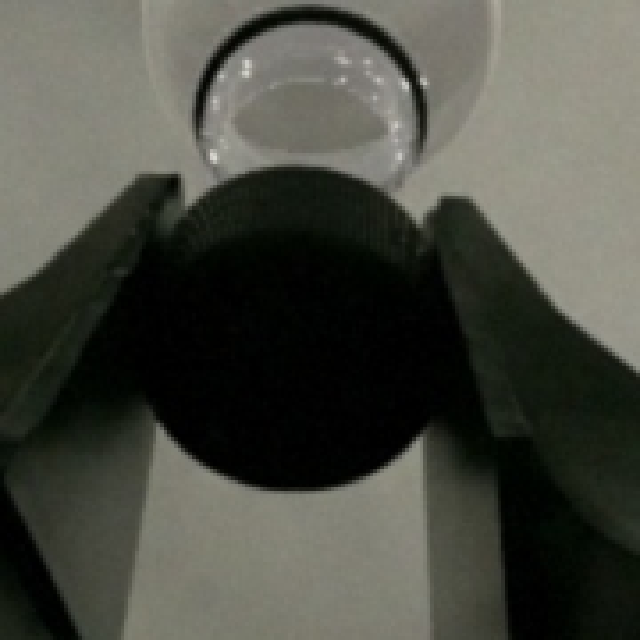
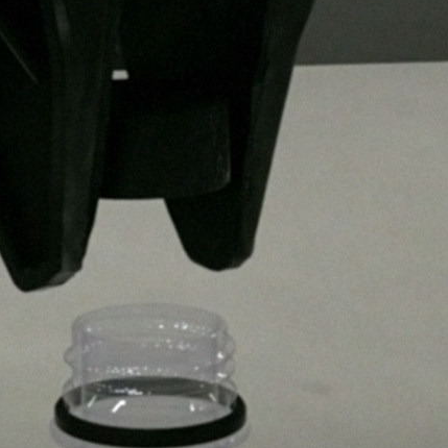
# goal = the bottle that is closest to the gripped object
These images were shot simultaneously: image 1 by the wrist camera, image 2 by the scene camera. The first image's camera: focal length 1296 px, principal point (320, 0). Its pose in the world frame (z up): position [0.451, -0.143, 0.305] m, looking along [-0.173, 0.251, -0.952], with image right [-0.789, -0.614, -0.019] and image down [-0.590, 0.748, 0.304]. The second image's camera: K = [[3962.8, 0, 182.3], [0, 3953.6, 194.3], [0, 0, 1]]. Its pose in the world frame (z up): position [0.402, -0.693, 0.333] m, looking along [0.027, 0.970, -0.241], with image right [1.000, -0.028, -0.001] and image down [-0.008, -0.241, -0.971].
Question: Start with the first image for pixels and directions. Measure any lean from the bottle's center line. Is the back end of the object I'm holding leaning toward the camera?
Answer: No.

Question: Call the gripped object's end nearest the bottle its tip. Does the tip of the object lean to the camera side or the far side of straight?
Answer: It leans to the camera side, by 2°.

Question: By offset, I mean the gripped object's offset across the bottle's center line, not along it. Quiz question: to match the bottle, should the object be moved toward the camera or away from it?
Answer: Toward it

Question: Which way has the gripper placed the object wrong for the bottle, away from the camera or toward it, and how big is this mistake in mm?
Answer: Away from the camera, 4 mm.
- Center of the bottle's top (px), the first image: (307, 166)
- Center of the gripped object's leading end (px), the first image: (297, 291)
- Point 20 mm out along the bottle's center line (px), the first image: (302, 247)
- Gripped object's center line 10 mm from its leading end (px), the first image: (292, 347)
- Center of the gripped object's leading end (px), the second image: (135, 180)
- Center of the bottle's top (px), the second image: (149, 323)
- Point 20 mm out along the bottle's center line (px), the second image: (148, 201)
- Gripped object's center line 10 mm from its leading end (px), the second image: (134, 118)
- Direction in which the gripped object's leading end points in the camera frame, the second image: [0.01, 0.98, 0.21]
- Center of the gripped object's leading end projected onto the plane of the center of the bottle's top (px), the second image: (136, 318)
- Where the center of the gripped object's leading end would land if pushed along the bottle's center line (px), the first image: (304, 195)

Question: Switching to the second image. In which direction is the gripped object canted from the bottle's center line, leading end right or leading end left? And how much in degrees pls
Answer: Right, 1°
